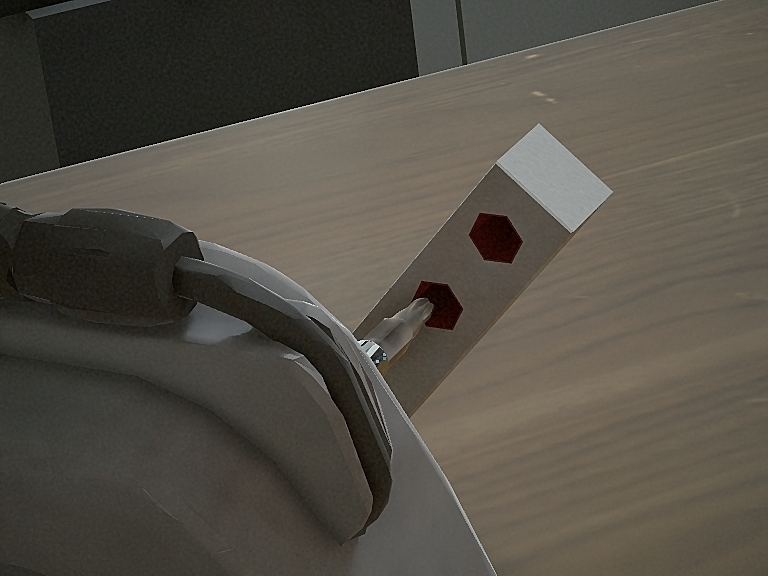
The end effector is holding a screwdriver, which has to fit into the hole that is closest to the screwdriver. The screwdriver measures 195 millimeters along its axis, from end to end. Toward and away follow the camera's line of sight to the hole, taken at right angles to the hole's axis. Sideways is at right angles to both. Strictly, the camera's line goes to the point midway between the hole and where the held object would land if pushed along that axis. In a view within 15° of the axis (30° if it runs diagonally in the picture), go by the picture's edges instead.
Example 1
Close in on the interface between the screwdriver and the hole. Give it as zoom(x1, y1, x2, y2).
zoom(350, 250, 470, 370)
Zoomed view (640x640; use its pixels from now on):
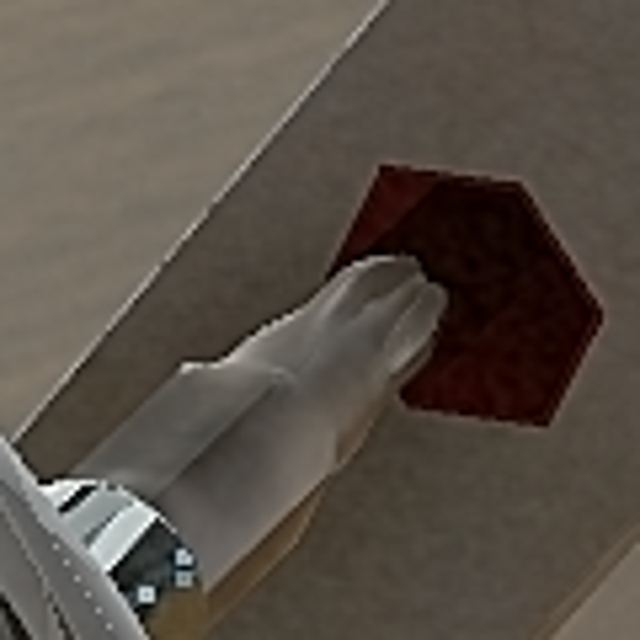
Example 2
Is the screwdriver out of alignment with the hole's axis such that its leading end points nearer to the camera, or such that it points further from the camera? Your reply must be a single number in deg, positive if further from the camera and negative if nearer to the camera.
0
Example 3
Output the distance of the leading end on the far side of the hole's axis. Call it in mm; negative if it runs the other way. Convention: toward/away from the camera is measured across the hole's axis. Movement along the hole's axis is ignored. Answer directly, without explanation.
-1.5
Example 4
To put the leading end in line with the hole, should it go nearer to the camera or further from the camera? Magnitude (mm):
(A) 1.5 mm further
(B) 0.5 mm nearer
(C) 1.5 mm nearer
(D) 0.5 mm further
A
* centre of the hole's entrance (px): (464,296)
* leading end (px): (414,287)
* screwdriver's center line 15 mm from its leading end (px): (227,466)
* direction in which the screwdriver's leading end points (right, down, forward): [0.46, -0.42, 0.78]
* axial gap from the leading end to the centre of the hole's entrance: 3.7 mm
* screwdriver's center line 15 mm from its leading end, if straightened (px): (227,465)
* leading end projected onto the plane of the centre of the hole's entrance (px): (459,245)
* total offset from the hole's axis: 2.1 mm
